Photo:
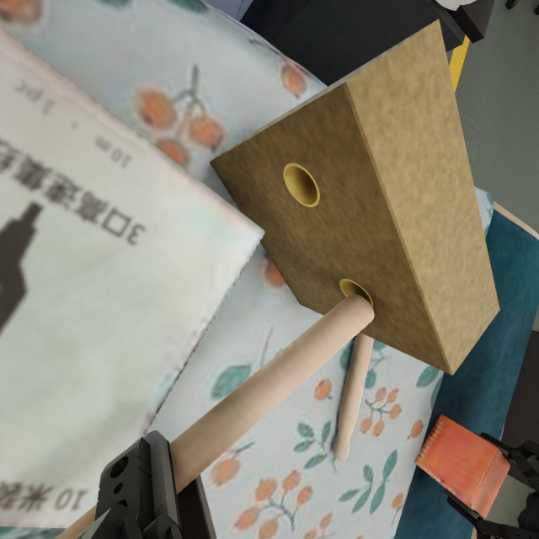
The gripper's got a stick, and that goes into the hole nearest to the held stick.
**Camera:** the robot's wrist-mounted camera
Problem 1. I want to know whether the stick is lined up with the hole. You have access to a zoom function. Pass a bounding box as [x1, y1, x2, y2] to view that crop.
[260, 250, 410, 400]
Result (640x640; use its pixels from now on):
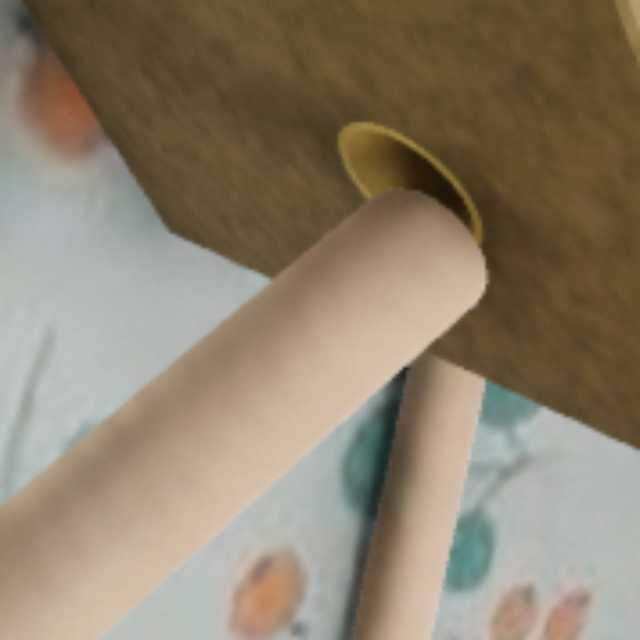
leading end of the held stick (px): (448, 227)
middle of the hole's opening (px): (407, 188)
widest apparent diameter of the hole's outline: 157 px
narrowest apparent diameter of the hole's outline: 66 px
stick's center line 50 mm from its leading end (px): (119, 509)
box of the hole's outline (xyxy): [346, 130, 473, 245]
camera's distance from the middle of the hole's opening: 15.0 cm
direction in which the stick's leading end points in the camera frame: [0.78, -0.56, 0.27]
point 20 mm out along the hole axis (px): (299, 301)
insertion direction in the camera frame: [0.72, -0.63, 0.29]
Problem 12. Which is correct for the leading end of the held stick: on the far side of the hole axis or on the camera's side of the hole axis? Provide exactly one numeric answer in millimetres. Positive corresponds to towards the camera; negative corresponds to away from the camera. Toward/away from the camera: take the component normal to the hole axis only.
+4
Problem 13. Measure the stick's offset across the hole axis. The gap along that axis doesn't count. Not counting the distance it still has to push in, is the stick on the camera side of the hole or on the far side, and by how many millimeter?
On the camera side, 4 mm.
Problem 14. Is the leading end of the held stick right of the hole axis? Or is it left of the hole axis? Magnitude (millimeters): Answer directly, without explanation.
right, 6 mm
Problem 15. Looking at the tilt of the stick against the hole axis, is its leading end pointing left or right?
right
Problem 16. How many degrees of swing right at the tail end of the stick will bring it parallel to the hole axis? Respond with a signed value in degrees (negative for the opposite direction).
+6
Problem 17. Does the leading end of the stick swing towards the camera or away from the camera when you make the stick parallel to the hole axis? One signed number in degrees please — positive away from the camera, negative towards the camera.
-1
